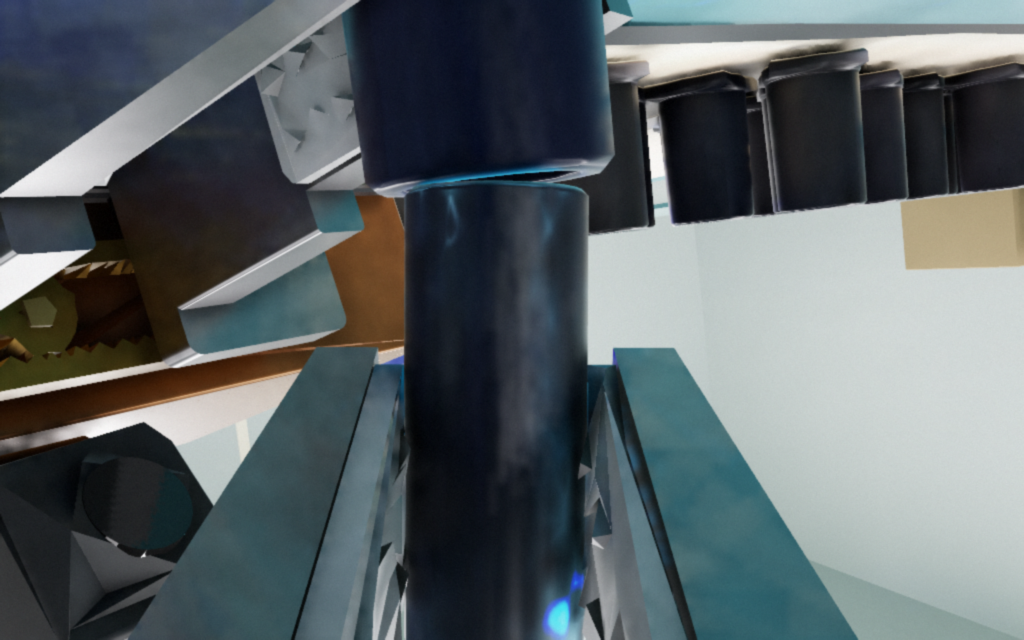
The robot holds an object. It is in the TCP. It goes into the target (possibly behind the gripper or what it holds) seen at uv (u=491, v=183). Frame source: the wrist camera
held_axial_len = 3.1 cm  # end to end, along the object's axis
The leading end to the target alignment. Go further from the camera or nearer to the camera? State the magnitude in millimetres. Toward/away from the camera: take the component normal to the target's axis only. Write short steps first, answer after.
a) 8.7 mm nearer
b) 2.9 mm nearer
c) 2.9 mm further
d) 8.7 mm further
Leading end at (496, 190), target at (491, 183)
Gap along the axis ≈ 1.1 mm
Pushed straight in, it lands at (495, 174)
Its miss has a component of 8.5 px nearer to the camera
Scale that way ≈ 0.98 px/mm
Offset = 8.5 / 0.98 = 8.7 mm
So: d

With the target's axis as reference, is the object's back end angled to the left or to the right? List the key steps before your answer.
Leading end at (496, 190)
30 mm back along its center line: (495, 625)
If it were straight, that would be at (544, 615)
The difference has a component of 49.8 px to the left
At about 14.3 px/mm, that's 49.8 / 14.3 = 3.5 mm
Its back end leans asin(3.5 / 30) = 7° that way, so its leading end points to the right
So: left

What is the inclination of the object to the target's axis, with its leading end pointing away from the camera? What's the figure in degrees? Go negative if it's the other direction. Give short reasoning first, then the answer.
If it were straight, the object would be seen about 87° from end-on
It's seen about 84° from end-on
Its back end leans 87 - 84 = 3° nearer to the camera, so its leading end points further from the camera
So: 3

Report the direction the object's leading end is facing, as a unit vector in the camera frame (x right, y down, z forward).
[0.00, -1.00, -0.03]

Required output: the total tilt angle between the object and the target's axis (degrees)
7°

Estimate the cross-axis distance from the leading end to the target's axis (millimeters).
8.6 mm
